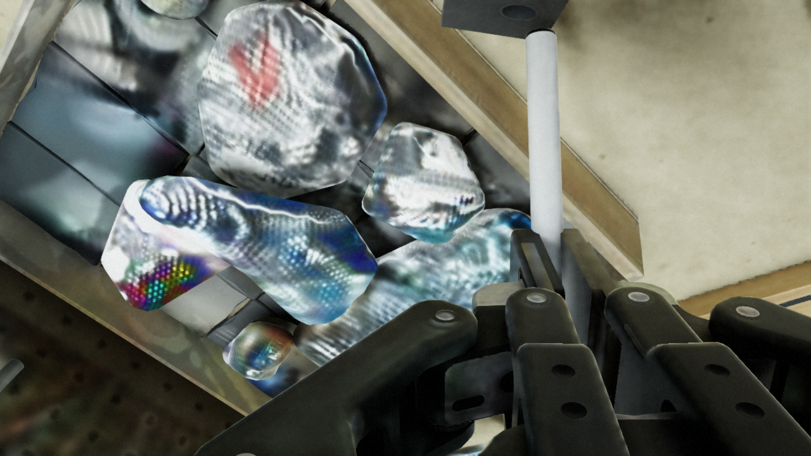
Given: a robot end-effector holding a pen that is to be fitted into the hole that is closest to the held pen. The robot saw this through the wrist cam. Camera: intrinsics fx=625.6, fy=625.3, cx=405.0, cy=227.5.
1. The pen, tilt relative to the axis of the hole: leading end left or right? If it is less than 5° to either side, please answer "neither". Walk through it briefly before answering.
Leading end at (540, 33)
50 mm back along its center line: (546, 219)
If it were straight, that would be at (513, 218)
The difference has a component of 32.8 px right
At about 3.92 px/mm, that's 32.8 / 3.92 = 8.4 mm
Its rear end leans asin(8.4 / 50) = 10° that way, so its leading end points left
Answer: left
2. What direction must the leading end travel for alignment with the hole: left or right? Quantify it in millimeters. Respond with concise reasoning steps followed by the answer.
Leading end at (540, 33), hole at (519, 12)
Gap along the axis ≈ 7.4 mm
Pushed straight in, it lands at (544, 6)
Its miss has a component of 24.6 px right
Scale that way ≈ 3.73 px/mm
Offset = 24.6 / 3.73 = 6.6 mm
Answer: 6.6 mm left
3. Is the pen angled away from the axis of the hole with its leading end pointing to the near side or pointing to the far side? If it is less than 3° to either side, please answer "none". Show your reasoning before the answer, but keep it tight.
If it were straight, the pen would be seen about 68° from end-on
It's seen about 68° from end-on
Its rear end leans 68 - 68 = 0°
Answer: none
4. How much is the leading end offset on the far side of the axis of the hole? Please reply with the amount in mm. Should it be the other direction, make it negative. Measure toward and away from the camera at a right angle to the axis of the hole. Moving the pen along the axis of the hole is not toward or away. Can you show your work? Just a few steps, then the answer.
Leading end at (540, 33), hole at (519, 12)
Gap along the axis ≈ 7.4 mm
Pushed straight in, it lands at (544, 6)
Its miss has a component of 8.3 px to the near side
Scale that way ≈ 1.58 px/mm
Offset = 8.3 / 1.58 = 5.3 mm
Answer: -5.3
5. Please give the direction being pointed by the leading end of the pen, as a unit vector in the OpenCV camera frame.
[-0.01, -0.99, 0.10]
